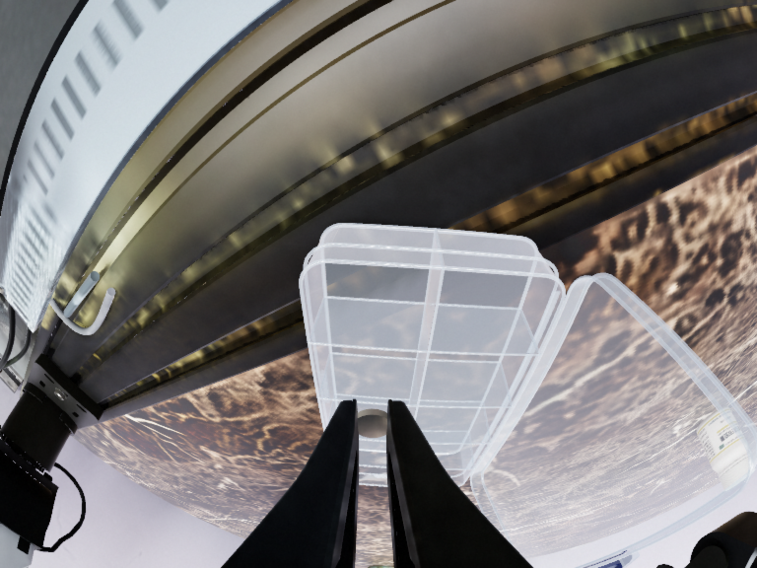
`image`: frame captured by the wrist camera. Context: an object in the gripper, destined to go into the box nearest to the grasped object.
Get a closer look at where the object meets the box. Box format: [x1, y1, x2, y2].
[260, 320, 460, 520]
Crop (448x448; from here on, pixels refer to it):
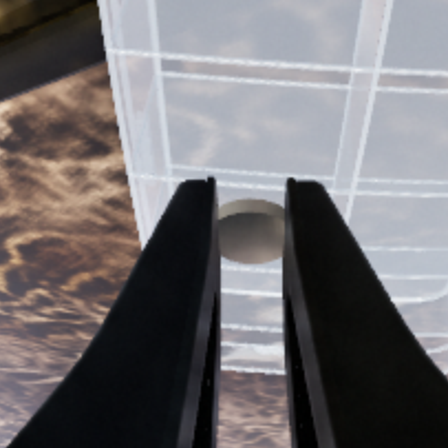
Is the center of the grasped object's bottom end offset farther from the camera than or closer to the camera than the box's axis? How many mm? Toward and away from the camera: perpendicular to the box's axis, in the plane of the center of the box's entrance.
closer, 7.0 mm
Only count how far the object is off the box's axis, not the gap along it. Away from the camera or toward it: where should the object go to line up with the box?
Away from it
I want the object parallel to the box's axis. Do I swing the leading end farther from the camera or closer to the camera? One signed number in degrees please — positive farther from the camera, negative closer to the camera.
-8
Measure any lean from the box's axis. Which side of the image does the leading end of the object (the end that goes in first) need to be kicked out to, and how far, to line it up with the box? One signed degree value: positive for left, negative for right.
-3°
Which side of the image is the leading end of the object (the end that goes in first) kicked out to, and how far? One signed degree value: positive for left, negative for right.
3°
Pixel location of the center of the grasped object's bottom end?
(251, 219)
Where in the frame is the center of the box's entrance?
(240, 230)
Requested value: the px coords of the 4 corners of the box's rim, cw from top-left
(133, 176), (349, 193), (332, 273), (148, 258)
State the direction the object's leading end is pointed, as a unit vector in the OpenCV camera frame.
[0.00, -0.46, 0.89]
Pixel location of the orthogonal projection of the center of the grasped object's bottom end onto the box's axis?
(238, 242)
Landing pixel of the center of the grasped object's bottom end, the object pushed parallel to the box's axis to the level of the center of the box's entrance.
(252, 207)
